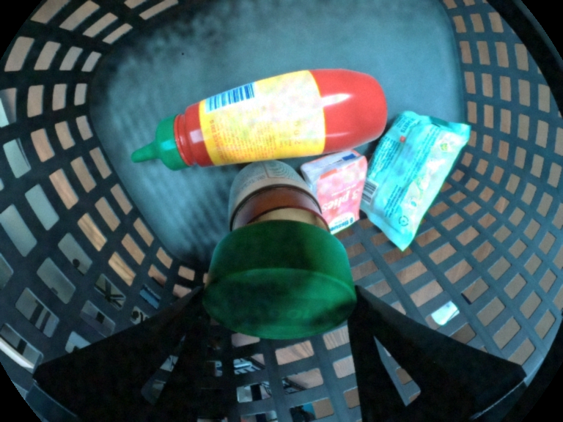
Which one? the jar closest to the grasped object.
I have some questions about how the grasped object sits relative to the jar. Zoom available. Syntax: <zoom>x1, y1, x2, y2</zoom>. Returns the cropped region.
<zoom>150, 110, 390, 350</zoom>
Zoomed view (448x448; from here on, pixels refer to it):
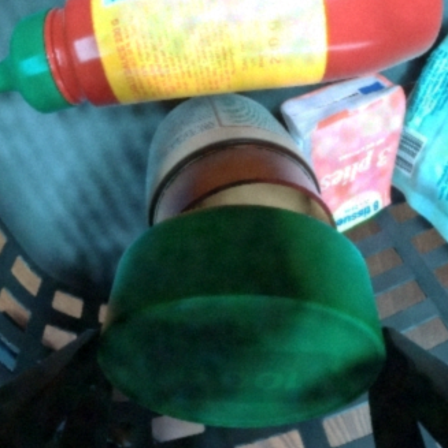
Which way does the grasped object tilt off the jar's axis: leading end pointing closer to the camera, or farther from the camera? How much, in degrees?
5° closer
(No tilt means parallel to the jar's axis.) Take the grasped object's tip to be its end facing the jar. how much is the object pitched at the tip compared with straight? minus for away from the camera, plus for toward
+5°
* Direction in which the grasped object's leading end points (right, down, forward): [0.01, -0.60, 0.80]
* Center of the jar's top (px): (251, 260)
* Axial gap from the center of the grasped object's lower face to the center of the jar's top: 22.8 mm
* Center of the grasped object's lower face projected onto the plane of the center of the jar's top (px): (228, 249)
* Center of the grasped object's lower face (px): (242, 301)
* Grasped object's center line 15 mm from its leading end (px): (241, 349)
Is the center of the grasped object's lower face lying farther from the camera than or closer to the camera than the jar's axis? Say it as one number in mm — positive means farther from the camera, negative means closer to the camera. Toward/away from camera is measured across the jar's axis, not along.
-6.8
